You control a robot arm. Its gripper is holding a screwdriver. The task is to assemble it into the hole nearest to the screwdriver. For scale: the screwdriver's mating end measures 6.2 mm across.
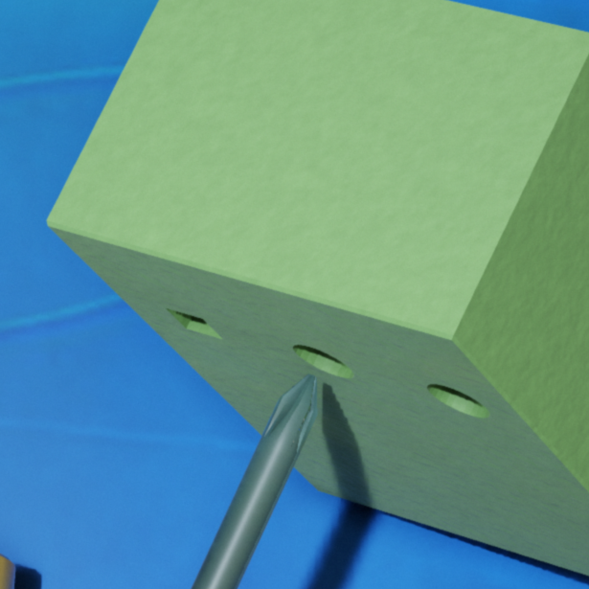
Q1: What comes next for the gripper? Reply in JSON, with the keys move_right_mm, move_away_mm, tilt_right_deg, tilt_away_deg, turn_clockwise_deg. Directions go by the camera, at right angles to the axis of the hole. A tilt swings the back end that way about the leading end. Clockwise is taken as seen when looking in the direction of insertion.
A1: {"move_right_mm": 0.6, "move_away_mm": 0.1, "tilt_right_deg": -1, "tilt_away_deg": 0, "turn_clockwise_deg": 0}
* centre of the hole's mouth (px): x=323, y=361
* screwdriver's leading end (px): x=312, y=376
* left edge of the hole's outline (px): x=293, y=346
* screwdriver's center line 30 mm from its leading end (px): x=228, y=558
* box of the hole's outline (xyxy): [292, 344, 354, 378]
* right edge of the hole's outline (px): x=354, y=376
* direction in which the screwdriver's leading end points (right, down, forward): [0.41, -0.88, 0.23]
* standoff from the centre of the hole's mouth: 3 mm
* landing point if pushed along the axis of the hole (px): x=320, y=359
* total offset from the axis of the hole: 1 mm
